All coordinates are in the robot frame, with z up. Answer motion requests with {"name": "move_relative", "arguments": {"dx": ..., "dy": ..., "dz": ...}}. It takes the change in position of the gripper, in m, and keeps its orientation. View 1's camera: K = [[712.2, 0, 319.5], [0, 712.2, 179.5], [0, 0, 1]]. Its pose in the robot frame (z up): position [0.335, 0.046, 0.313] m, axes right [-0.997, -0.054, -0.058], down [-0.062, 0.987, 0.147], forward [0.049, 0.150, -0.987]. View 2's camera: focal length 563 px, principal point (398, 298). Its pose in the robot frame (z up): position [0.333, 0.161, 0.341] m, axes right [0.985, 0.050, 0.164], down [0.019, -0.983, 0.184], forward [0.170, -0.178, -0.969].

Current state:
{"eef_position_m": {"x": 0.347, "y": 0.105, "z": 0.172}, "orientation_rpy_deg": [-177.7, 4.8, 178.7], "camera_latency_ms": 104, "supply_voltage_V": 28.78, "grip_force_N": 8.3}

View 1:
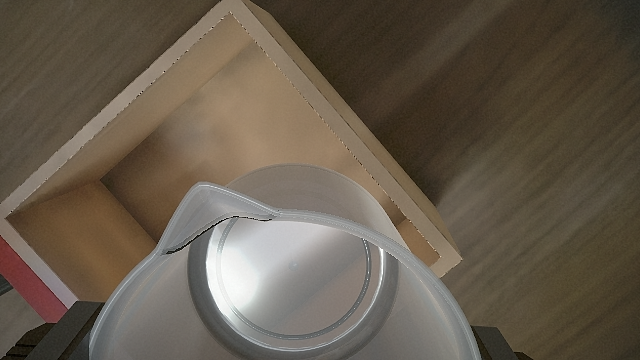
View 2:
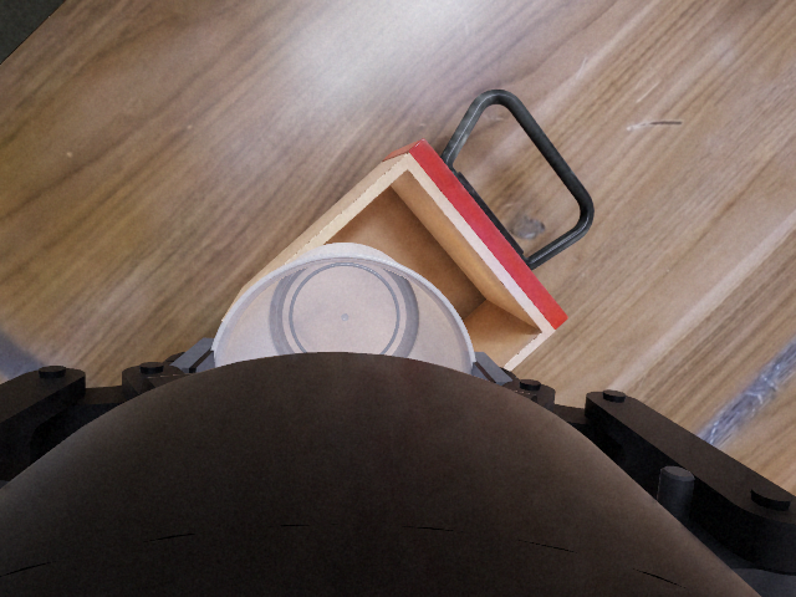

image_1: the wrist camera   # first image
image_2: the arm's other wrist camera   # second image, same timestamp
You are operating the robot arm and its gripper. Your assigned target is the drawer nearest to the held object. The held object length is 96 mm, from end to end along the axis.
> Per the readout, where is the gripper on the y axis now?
0.105
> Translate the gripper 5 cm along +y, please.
{"name": "move_relative", "arguments": {"dx": 0.000, "dy": 0.050, "dz": 0.000}}
